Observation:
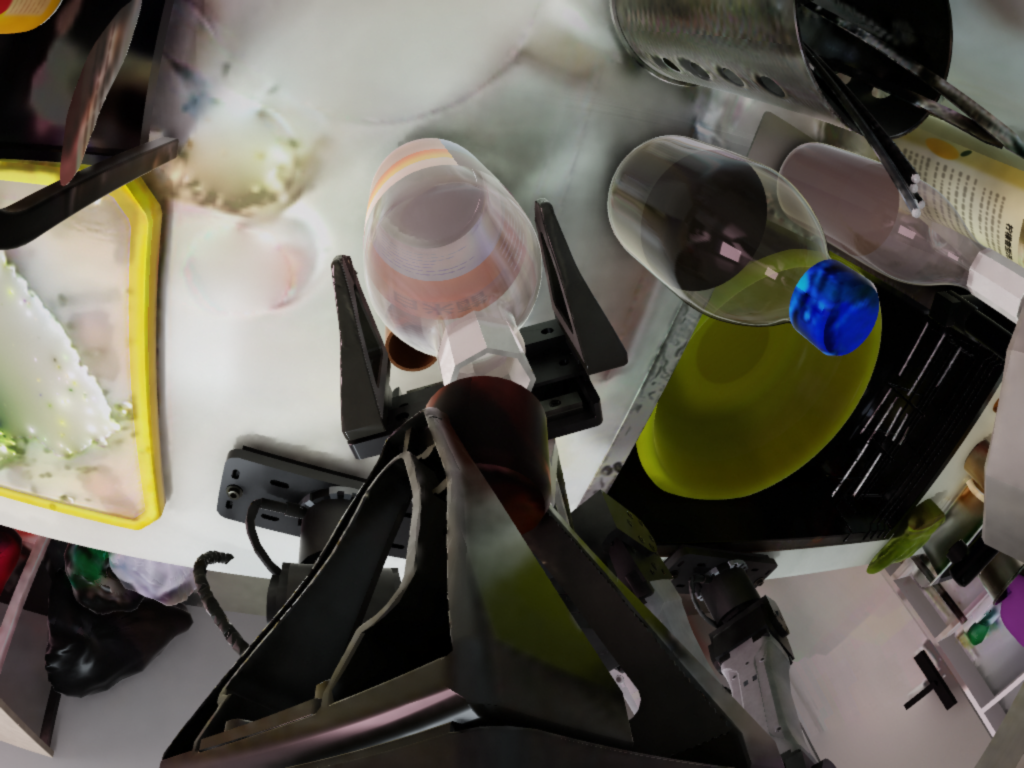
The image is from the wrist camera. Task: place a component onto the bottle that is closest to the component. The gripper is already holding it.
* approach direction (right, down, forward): [-0.21, -0.55, 0.81]
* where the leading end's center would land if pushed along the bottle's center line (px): [474, 388]
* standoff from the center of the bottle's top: 15 mm
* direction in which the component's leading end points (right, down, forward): [0.00, -0.61, 0.79]

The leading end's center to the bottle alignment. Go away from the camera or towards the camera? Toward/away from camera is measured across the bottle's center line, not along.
away
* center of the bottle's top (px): [491, 386]
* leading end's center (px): [484, 425]

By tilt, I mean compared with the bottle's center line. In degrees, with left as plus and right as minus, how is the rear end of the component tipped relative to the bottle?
+13°

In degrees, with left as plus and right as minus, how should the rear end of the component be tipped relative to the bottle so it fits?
-13°

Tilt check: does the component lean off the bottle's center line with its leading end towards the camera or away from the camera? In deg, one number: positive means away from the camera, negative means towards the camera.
-1
